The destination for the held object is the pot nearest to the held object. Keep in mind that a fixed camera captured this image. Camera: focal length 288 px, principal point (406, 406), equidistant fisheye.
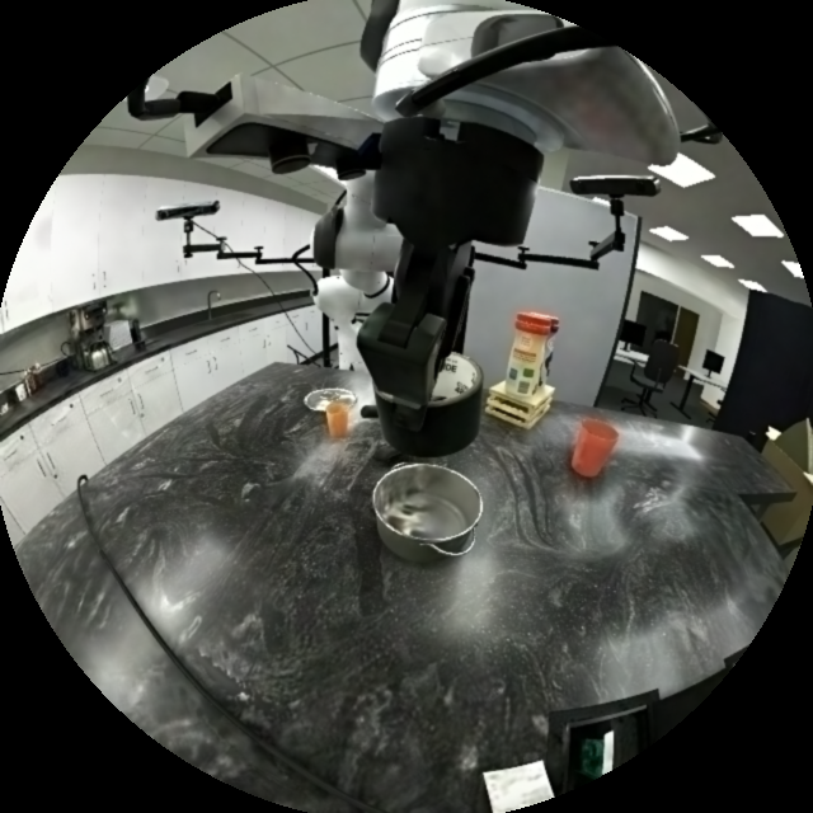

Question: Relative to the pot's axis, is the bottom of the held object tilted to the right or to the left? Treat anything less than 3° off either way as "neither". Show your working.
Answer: Bottom at (430, 421)
20 mm back along its center line: (429, 402)
If it were straight, that would be at (433, 400)
The difference has a component of 3.0 px to the left
At about 1.19 px/mm, that's 3.0 / 1.19 = 2.5 mm
Its upper end leans asin(2.5 / 20) = 7° that way, so its bottom points to the right
Answer: Right
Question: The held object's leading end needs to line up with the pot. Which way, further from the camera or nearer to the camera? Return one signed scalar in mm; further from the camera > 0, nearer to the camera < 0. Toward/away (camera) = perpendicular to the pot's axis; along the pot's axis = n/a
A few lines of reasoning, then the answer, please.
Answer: Bottom at (430, 421), pot at (428, 497)
Gap along the axis ≈ 101.0 mm
Pushed straight in, it lands at (420, 503)
Its miss has a component of 7.5 px nearer to the camera
Scale that way ≈ 0.63 px/mm
Offset = 7.5 / 0.63 = 11.9 mm
Answer: 11.9
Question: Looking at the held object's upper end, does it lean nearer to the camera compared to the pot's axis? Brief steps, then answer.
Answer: If it were straight, the held object would be seen about 62° from end-on
It's seen about 50° from end-on
Its upper end leans 62 - 50 = 12° nearer to the camera, so its bottom points further from the camera
Answer: Yes
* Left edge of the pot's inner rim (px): (376, 489)
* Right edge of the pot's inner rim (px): (480, 503)
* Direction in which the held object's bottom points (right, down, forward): [0.09, 0.80, 0.59]
